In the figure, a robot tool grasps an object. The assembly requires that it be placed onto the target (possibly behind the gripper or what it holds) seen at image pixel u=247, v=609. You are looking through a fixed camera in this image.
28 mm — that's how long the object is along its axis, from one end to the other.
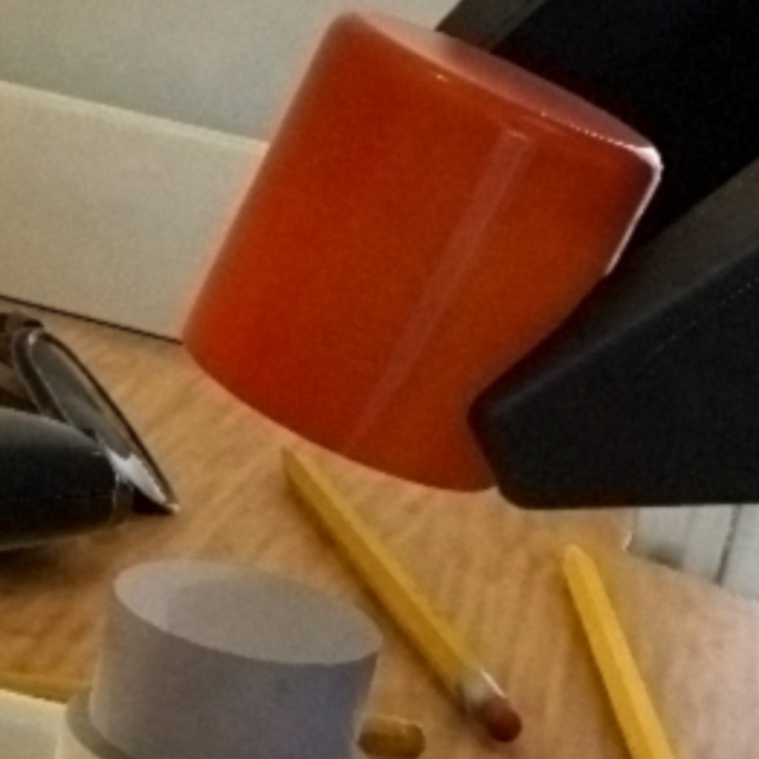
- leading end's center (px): x=339, y=404
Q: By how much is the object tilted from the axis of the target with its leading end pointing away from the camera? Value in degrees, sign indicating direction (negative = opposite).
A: +1
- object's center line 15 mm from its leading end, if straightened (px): x=382, y=214
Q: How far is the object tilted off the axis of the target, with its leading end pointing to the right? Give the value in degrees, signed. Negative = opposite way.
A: -13
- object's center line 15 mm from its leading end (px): x=425, y=229
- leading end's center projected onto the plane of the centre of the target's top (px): x=287, y=630
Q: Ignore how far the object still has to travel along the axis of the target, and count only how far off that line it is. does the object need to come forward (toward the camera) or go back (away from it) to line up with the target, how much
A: back, 3 mm
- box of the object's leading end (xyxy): [180, 321, 498, 494]
